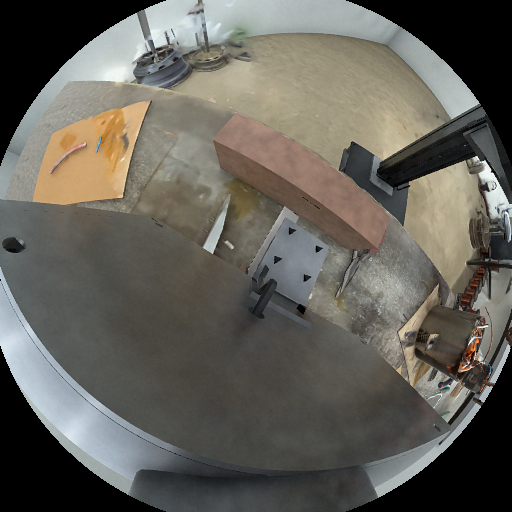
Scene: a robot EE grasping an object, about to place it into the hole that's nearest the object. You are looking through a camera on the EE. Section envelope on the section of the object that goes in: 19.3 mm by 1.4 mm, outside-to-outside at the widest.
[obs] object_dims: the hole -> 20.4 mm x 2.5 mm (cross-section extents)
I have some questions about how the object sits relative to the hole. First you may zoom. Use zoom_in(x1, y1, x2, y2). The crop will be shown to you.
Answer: zoom_in(240, 140, 340, 240)
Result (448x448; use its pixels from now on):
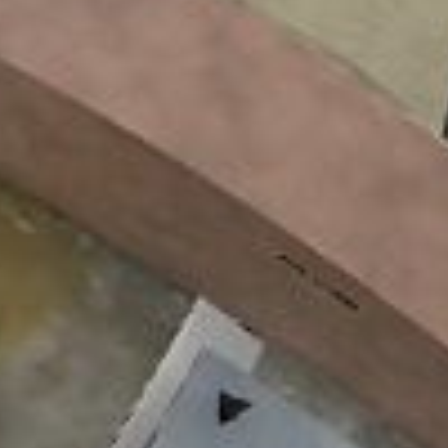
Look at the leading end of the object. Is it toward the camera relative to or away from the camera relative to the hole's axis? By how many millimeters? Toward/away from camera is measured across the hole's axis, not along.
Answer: Hard to tell from this view: probably between 1.0 mm toward and 10.0 mm away. A closer look or another angle would help.
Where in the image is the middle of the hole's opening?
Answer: (320, 282)
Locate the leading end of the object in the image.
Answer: (232, 320)
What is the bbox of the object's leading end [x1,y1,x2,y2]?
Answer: [198, 295, 265, 345]
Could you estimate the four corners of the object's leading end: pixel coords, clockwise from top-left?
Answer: (198, 295), (202, 295), (265, 345), (261, 344)
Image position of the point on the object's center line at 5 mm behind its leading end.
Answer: (221, 340)
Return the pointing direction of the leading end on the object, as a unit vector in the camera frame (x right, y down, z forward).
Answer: [0.52, -0.85, -0.02]
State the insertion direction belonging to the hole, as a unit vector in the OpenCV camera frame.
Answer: [0.52, -0.85, 0.01]
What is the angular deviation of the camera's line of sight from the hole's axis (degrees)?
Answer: 66.8
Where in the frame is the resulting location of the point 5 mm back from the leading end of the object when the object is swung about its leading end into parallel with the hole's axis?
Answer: (221, 339)
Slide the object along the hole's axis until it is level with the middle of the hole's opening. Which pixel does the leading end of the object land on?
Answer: (270, 257)
